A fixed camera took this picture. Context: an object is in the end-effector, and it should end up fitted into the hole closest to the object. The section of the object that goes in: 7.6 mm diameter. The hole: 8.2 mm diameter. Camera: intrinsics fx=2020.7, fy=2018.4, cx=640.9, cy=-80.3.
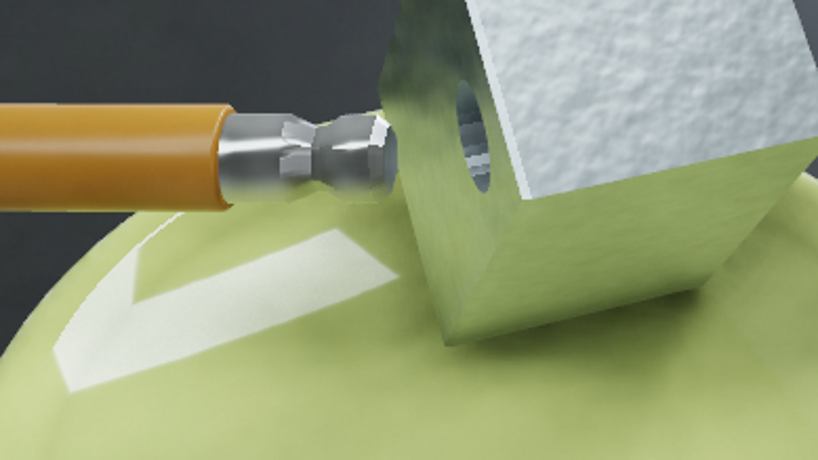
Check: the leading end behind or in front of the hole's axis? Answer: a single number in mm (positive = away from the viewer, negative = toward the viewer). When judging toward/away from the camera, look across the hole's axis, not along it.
0.3
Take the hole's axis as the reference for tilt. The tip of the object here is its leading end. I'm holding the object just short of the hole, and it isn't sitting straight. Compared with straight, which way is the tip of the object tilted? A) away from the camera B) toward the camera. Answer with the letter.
B
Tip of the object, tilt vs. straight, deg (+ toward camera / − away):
23°
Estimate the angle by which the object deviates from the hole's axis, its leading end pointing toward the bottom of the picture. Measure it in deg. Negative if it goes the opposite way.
12
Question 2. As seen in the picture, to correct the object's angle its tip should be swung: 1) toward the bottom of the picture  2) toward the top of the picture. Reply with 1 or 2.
2
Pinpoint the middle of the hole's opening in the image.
(473, 136)
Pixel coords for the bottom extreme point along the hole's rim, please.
(484, 193)
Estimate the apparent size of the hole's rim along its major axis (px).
115
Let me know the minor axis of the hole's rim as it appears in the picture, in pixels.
26
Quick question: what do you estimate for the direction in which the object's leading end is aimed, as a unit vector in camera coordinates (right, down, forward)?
[1.00, 0.00, -0.09]
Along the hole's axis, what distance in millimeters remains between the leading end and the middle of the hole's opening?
5.9 mm
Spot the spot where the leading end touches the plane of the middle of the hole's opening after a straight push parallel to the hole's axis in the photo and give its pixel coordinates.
(473, 142)
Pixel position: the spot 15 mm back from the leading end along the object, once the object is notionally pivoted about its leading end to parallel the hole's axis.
(177, 204)
